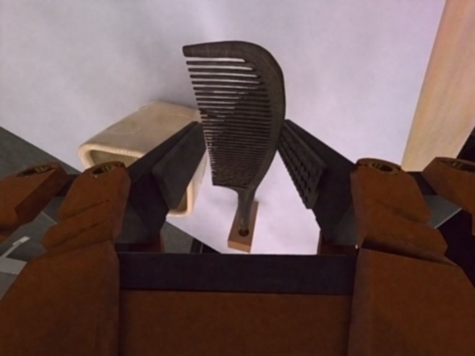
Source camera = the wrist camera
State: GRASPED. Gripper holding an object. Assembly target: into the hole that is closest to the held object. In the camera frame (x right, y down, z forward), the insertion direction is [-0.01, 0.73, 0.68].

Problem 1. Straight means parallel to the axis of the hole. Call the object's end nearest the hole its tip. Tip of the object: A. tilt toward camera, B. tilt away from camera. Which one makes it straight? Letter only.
A

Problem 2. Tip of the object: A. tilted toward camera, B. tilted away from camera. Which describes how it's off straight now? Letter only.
B
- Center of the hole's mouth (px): (243, 231)
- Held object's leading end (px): (243, 225)
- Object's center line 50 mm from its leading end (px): (244, 211)
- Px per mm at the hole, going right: 0.6
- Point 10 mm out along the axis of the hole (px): (243, 228)

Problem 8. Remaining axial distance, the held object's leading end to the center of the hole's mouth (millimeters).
Hard to tell from this far: about 21 to 48 mm. A closer look would help.
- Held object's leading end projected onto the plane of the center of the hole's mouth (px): (242, 232)
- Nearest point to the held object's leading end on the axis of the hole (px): (244, 224)
